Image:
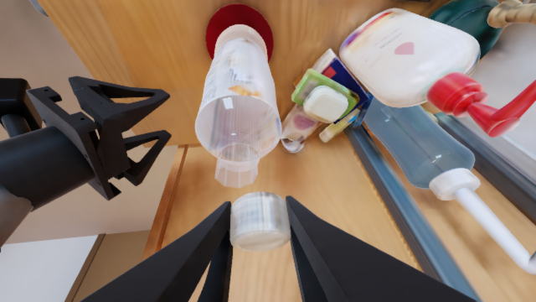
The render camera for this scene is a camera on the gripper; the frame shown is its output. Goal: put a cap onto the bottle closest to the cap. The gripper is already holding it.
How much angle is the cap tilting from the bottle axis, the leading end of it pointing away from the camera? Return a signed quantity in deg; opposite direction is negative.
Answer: 0
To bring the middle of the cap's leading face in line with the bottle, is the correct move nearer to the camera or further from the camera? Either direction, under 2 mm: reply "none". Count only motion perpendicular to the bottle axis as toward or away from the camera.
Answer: nearer
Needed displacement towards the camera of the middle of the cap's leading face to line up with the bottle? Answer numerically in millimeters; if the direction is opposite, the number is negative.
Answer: 6.0
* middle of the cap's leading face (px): [258, 205]
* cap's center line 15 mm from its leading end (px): [260, 233]
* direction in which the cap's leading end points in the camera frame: [-0.09, -0.71, 0.70]
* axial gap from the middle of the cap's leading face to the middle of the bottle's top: 15.0 mm
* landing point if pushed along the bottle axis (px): [257, 181]
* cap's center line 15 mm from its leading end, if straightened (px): [260, 233]
